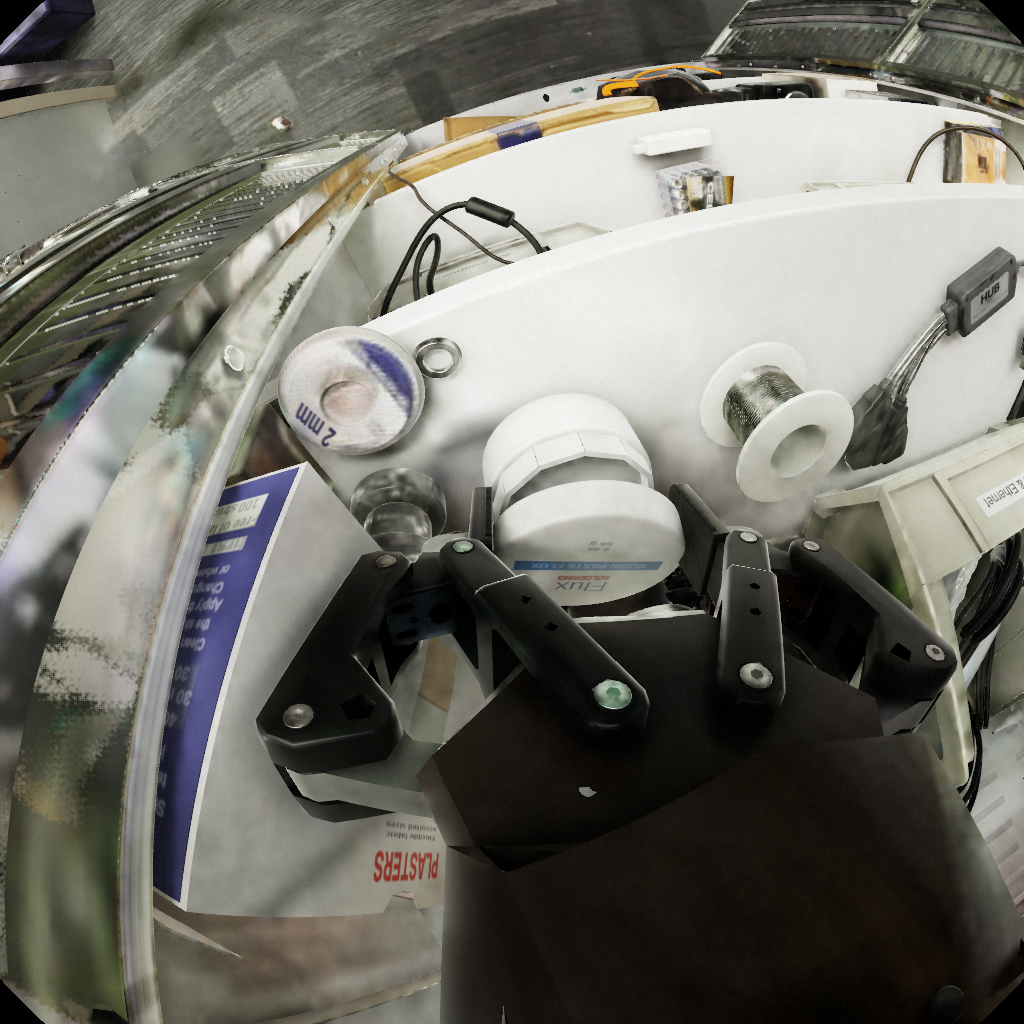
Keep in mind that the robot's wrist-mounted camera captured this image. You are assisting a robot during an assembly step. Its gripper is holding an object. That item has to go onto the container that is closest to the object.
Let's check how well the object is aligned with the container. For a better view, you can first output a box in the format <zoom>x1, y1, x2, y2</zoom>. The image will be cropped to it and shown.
<zoom>410, 330, 740, 660</zoom>
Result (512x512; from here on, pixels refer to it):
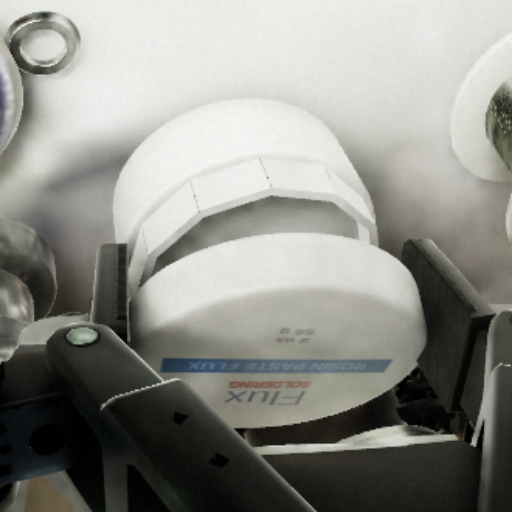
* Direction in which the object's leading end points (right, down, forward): [-0.04, -0.84, 0.55]
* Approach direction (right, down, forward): [-0.15, -0.73, 0.66]
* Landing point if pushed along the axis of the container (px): (260, 286)

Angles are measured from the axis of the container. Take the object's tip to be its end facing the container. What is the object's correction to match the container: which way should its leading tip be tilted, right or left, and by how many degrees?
Left, 9.0 degrees

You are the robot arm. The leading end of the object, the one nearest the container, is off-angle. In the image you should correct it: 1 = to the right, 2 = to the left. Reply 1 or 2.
2
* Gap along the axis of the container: 9.5 mm

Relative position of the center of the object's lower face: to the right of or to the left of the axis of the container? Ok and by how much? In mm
Left, 0.3 mm

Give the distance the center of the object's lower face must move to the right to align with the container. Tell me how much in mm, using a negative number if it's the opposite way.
+0.3

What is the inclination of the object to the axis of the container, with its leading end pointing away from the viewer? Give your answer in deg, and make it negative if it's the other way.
-6.5
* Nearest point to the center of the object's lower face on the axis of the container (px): (272, 318)
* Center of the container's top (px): (261, 285)
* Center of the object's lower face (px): (271, 318)
